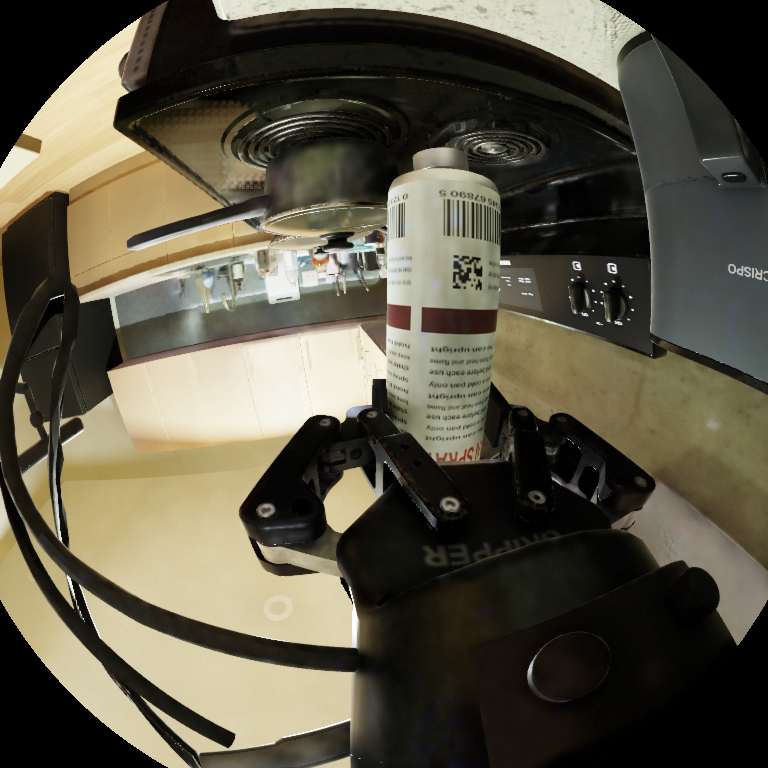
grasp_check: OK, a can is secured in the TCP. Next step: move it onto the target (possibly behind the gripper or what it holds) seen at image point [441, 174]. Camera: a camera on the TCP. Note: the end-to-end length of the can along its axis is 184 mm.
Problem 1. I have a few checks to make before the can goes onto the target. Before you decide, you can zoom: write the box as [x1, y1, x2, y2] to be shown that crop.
[320, 150, 600, 430]
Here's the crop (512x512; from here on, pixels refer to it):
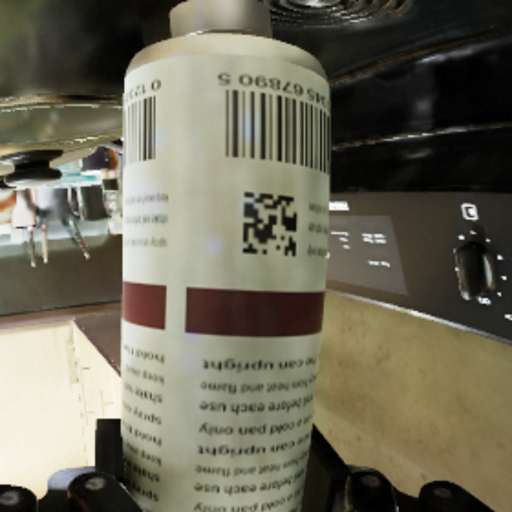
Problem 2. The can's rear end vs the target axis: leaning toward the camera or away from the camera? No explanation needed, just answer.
Toward
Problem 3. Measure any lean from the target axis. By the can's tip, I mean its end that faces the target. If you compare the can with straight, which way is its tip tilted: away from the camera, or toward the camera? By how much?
Away from the camera, 3 degrees
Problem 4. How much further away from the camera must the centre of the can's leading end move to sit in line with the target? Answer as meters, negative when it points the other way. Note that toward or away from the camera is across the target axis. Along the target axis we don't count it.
-0.002
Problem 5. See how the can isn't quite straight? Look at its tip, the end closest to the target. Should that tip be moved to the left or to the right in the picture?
Left
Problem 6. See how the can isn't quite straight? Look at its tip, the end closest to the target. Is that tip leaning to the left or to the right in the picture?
Right
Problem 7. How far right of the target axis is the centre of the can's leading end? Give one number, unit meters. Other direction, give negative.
0.000
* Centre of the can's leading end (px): (226, 65)
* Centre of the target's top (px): (222, 45)
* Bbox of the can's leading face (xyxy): [130, 31, 323, 91]
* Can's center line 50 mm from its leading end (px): (225, 248)
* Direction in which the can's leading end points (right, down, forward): [0.01, -0.95, -0.32]
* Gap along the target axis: 0.005 m
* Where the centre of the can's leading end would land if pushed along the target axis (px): (224, 47)
